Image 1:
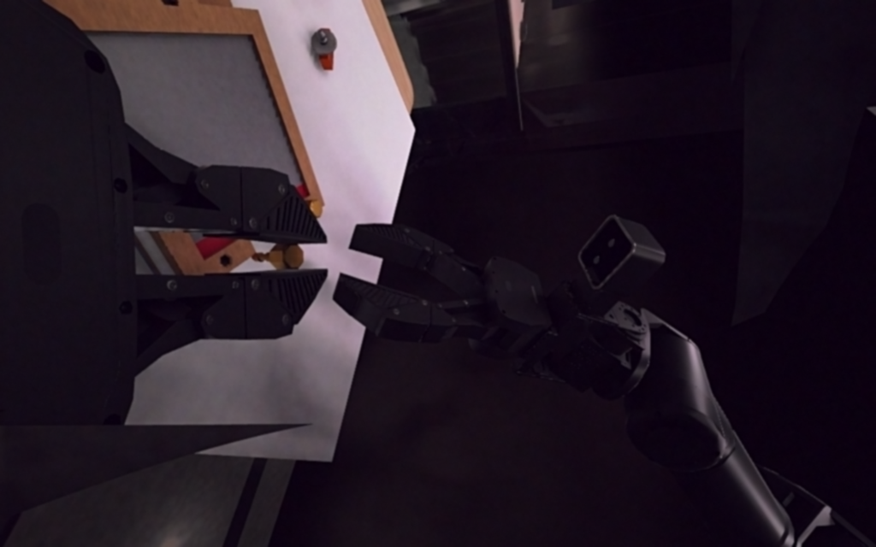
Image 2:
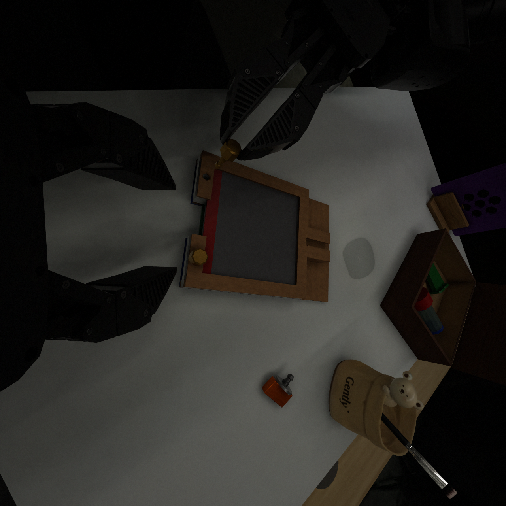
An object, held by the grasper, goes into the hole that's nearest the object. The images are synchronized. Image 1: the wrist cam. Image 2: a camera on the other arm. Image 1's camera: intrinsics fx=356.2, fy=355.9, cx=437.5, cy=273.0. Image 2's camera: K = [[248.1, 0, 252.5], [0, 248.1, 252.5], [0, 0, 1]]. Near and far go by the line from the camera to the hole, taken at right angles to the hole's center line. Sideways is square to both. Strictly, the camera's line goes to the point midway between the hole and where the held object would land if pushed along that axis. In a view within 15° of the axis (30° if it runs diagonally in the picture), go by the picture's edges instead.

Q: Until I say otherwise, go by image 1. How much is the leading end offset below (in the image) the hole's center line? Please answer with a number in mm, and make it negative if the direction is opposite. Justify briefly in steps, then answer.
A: Leading end at (253, 257), hole at (226, 260)
Gap along the axis ≈ 22.3 mm
Pushed straight in, it lands at (225, 257)
Its miss has a component of 3.1 px toward the top of the picture
Scale that way ≈ 1.56 px/mm
Offset = 3.1 / 1.56 = 2.0 mm
So: -2.0
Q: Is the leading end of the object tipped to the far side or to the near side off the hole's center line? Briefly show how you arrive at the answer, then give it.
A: Leading end at (253, 257)
30 mm back along its center line: (286, 256)
If it were straight, that would be at (292, 256)
The difference has a component of 5.1 px to the near side
At about 1.21 px/mm, that's 5.1 / 1.21 = 4.2 mm
Its back end leans asin(4.2 / 30) = 8° that way, so its leading end points to the far side
So: Far side
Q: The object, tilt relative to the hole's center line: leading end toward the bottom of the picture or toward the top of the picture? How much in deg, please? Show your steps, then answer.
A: Leading end at (253, 257)
30 mm back along its center line: (286, 256)
If it were straight, that would be at (292, 256)
The difference has a component of 0.2 px toward the top of the picture
At about 1.7 px/mm, that's 0.2 / 1.7 = 0.1 mm
Its back end leans asin(0.1 / 30) = 0° that way
So: 0°
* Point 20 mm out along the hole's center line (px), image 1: (250, 260)
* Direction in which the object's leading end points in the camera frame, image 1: [-0.89, 0.00, 0.45]
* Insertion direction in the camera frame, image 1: [-0.95, 0.00, 0.32]
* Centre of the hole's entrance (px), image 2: (206, 176)
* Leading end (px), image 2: (215, 168)
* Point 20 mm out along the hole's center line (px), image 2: (213, 167)
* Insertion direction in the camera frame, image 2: [-0.49, 0.14, 0.86]
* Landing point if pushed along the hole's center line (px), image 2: (208, 177)
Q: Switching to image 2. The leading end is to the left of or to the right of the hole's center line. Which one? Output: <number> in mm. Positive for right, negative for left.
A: 2.0
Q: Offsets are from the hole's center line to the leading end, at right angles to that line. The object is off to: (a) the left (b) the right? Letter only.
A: b
